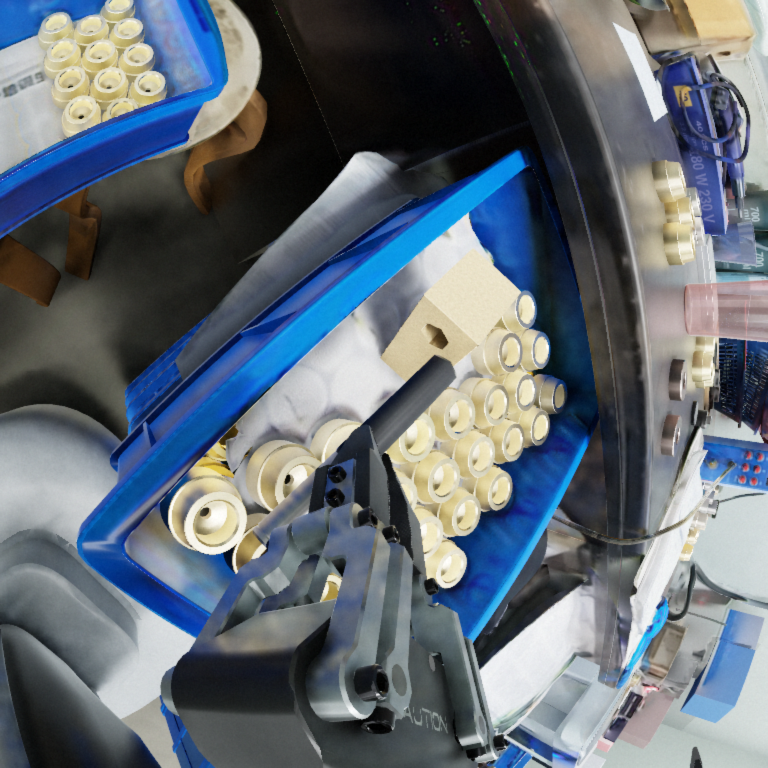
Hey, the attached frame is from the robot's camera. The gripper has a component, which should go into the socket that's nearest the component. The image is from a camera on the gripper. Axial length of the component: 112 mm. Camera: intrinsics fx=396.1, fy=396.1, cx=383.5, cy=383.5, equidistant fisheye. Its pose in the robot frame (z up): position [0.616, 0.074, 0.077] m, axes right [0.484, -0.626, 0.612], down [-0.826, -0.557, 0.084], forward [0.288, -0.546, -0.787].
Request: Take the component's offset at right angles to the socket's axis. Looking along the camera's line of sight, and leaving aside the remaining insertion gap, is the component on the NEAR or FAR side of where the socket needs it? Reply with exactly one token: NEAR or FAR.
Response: NEAR
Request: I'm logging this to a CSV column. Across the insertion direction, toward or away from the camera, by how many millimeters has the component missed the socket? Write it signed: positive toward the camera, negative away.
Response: 13
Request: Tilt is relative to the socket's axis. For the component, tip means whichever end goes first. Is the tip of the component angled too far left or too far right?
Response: Too far right
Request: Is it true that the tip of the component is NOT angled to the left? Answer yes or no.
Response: yes
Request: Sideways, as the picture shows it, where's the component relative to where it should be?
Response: Too far right
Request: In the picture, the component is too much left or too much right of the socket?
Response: Too much right
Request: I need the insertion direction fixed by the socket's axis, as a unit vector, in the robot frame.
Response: [0.97, -0.24, 0.00]
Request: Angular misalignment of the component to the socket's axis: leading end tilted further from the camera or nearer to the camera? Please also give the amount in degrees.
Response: 1° further
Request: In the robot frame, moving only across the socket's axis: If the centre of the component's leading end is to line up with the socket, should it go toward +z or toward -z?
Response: -z
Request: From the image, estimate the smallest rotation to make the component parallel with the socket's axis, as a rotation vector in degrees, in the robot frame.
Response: [0, 1, 3]
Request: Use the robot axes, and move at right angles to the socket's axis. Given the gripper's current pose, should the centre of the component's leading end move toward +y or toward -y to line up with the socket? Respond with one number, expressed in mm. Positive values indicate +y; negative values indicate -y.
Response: 4
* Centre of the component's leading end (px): (444, 366)
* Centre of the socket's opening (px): (434, 336)
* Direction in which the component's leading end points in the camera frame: [0.66, -0.62, 0.42]
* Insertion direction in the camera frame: [0.62, -0.67, 0.41]
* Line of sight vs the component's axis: 57°
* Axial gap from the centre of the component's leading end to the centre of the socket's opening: 18 mm
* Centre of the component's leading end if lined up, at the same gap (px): (414, 358)
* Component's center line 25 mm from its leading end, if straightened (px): (413, 403)
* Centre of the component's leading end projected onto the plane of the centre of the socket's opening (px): (464, 343)
